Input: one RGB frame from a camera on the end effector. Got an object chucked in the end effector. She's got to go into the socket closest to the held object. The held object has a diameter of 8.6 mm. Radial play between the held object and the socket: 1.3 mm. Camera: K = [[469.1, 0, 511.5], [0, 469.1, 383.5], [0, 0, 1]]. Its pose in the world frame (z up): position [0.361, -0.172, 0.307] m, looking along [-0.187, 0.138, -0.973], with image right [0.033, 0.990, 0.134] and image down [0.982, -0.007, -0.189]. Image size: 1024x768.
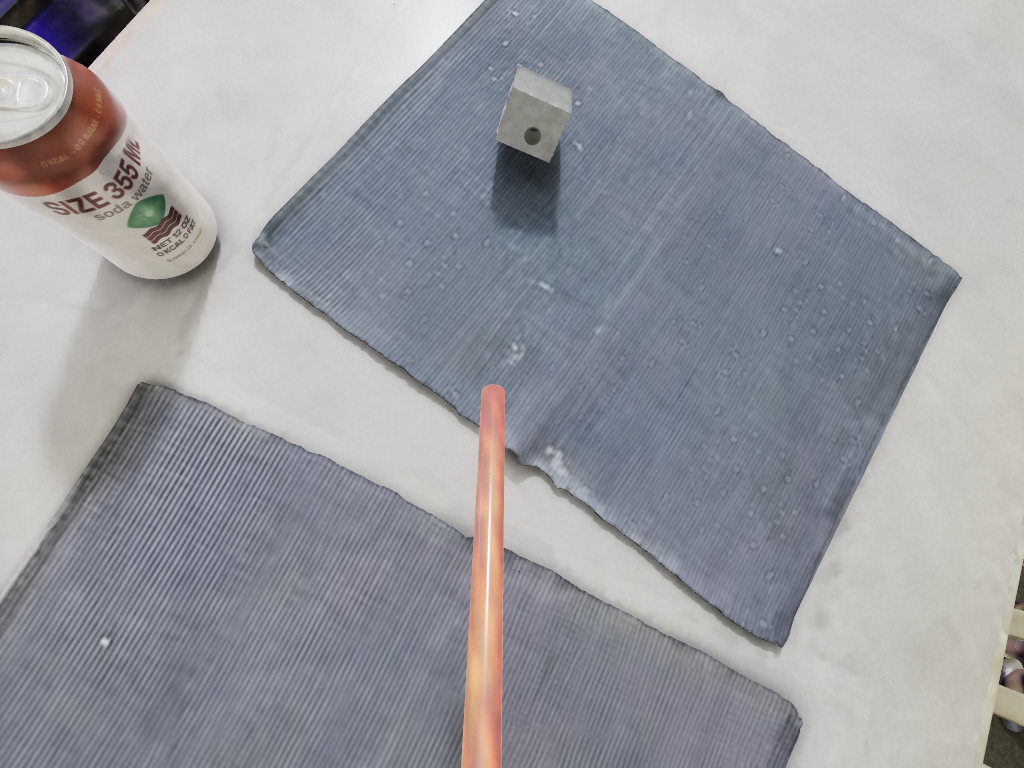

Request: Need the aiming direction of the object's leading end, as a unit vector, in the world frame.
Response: [-0.86, 0.10, -0.51]
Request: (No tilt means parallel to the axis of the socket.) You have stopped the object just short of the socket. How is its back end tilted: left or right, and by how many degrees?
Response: Right, 5°
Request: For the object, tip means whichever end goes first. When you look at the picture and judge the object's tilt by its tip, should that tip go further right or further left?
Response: The tip should go further right.
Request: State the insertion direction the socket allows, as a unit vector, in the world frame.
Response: [-0.86, 0.19, -0.47]
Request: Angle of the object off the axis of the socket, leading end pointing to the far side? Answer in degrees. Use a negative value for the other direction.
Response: 2
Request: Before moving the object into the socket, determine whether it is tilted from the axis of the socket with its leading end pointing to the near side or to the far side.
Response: Far side
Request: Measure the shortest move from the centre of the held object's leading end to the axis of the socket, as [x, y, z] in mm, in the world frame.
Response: [-1.3, 0.0, 2.5]
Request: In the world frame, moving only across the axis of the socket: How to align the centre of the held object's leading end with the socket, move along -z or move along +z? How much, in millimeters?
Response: +z, 2.5 mm
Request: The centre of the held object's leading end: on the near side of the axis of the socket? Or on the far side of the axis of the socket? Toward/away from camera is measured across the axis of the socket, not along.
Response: Far side
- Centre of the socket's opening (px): [532, 136]
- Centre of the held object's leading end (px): [493, 391]
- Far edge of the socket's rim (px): [531, 145]
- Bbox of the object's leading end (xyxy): [481, 383, 505, 399]
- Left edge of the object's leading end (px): [481, 390]
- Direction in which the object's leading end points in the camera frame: [0.00, -0.75, 0.67]
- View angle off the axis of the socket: 22 degrees
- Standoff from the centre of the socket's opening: 213.6 mm
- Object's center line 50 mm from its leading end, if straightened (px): [473, 521]
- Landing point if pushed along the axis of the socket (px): [531, 140]
